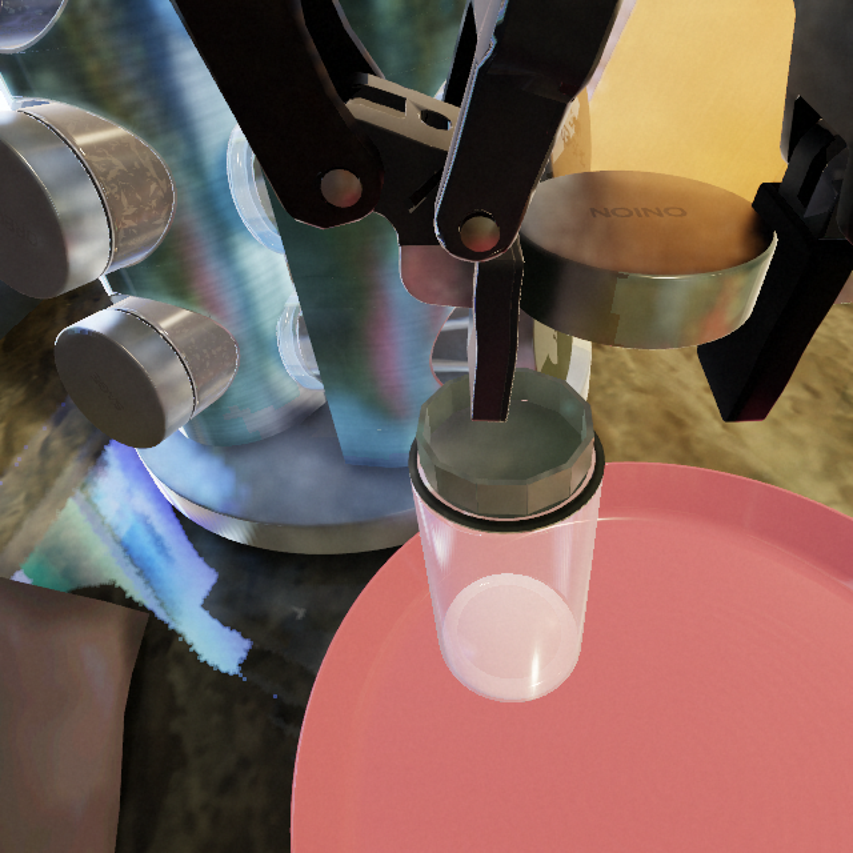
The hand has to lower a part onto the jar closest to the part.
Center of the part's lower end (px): (624, 282)
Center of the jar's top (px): (504, 420)
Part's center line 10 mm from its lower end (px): (635, 229)
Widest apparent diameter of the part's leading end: 250 px
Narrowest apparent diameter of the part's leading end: 117 px
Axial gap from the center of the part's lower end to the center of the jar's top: 29 mm
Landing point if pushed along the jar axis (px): (609, 404)

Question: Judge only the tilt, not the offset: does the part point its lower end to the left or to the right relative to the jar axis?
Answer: Left

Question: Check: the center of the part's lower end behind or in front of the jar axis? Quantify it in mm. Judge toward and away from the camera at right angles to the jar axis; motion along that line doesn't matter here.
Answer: Behind, 7 mm

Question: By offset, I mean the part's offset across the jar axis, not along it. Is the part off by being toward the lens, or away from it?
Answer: Away from the lens, 7 mm.

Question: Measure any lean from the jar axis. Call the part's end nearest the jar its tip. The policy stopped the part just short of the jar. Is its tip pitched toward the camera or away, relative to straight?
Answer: Its tip is pitched toward the camera.

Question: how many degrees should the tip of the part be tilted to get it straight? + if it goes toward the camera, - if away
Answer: -2°
